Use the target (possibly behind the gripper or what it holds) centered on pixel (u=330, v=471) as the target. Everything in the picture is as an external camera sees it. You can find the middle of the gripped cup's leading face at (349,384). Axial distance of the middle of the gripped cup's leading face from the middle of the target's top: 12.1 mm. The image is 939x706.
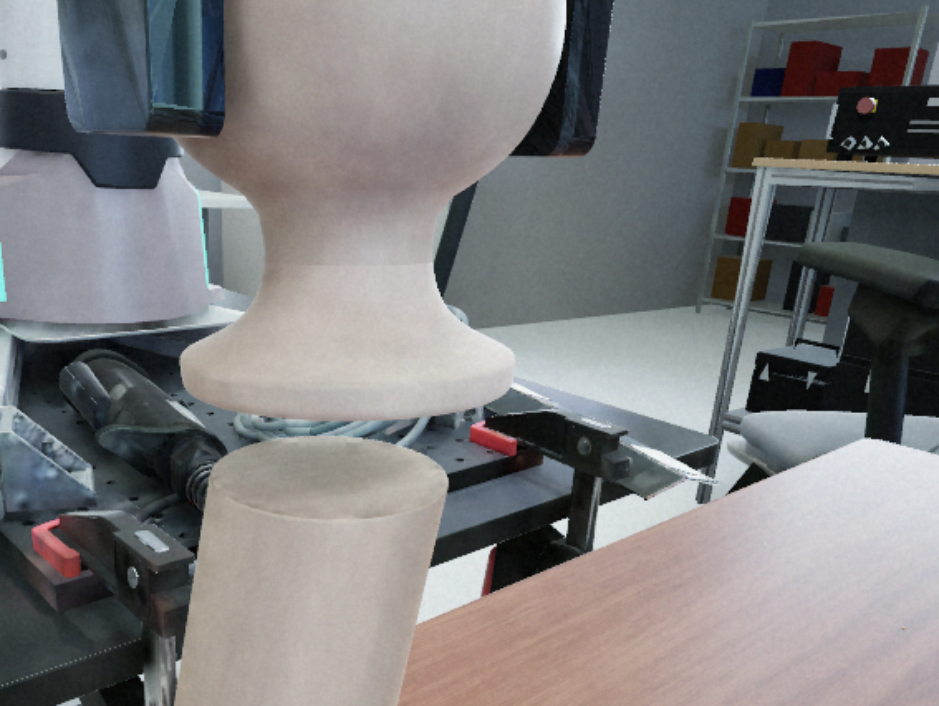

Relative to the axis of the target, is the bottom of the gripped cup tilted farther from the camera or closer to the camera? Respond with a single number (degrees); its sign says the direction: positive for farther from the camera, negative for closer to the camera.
-3

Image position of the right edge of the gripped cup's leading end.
(509,383)

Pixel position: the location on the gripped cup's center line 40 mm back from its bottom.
(346,33)

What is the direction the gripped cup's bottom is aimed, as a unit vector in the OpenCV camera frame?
[-0.01, 0.95, 0.31]

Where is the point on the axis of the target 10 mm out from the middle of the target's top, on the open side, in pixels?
(332,398)

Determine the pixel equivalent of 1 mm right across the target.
7.6

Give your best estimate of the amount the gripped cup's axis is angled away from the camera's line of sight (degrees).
78°

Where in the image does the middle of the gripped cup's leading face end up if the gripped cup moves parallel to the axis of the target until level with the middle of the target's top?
(346,473)

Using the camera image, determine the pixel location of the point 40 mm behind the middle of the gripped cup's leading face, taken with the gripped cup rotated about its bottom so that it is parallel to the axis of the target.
(362,31)
